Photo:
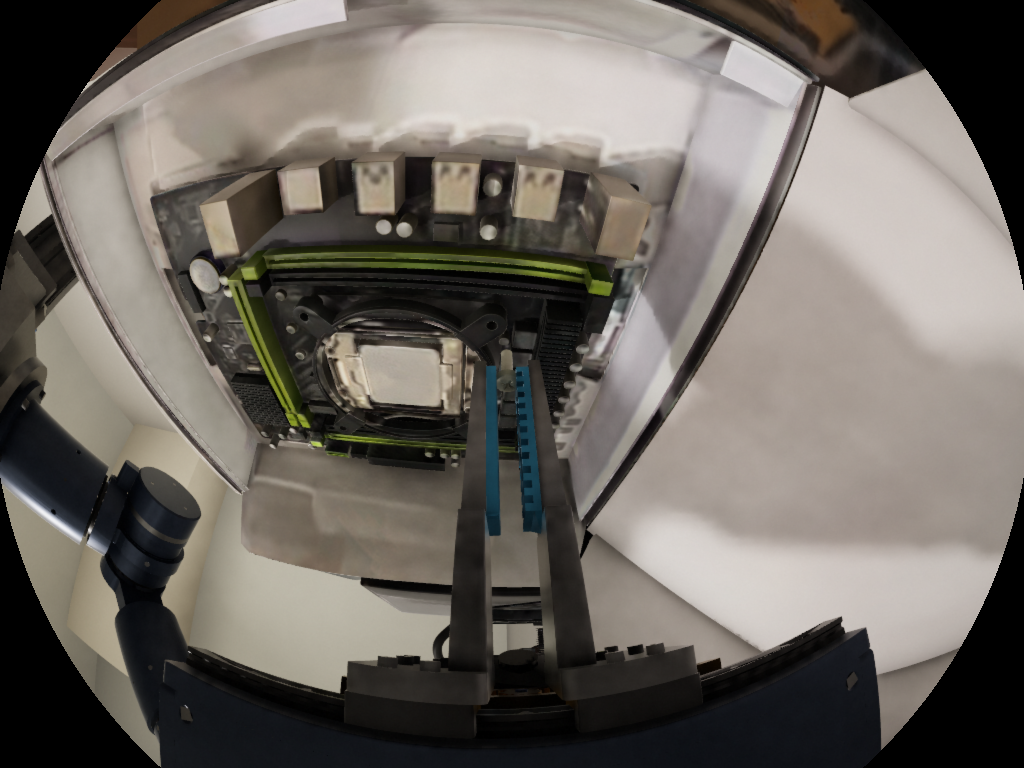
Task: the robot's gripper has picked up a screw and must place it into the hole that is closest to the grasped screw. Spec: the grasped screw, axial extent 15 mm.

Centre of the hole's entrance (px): (491,325)
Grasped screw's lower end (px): (506,352)
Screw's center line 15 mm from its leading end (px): (507,384)
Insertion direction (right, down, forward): [-0.02, -0.74, 0.67]
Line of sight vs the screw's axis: 42°
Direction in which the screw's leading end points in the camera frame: [-0.03, -0.74, 0.68]
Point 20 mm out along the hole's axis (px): (490,361)
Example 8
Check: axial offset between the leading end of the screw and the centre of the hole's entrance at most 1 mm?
No
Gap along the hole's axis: 17.8 mm
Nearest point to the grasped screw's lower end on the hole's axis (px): (491,357)
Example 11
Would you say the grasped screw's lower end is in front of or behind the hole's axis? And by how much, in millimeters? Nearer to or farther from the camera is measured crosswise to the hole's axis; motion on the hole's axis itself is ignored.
In front, 2.2 mm
